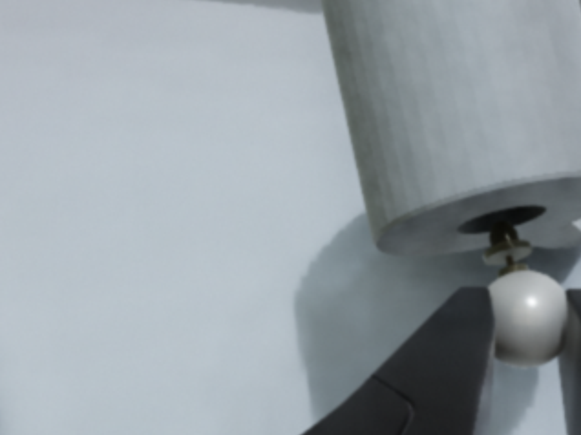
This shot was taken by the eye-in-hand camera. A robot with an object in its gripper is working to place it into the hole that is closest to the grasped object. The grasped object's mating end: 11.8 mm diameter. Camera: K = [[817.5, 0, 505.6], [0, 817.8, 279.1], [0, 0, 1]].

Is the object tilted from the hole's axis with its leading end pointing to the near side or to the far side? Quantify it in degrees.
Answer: far side, 7°
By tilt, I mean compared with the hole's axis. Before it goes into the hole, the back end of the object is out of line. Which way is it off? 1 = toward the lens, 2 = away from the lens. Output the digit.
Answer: 1
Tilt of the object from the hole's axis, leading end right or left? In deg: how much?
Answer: left, 1°
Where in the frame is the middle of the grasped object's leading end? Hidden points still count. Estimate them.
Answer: [499, 222]
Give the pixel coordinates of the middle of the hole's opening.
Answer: [501, 220]
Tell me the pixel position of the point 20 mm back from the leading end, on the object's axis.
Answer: [536, 362]
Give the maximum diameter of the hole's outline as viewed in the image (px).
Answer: 91 px
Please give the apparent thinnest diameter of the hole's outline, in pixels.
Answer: 19 px
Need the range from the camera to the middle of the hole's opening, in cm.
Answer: 11.3 cm
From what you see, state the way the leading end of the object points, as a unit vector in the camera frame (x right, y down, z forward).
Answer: [-0.24, -0.94, 0.25]
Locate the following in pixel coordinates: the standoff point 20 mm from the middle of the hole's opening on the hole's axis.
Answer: [535, 361]
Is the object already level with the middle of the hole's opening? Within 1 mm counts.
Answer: yes
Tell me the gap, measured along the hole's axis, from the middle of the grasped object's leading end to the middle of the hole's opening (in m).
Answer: 0.000 m
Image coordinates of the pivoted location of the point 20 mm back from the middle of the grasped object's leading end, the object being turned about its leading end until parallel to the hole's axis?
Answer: [533, 364]
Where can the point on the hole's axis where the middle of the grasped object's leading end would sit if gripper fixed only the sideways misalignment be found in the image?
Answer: [502, 222]
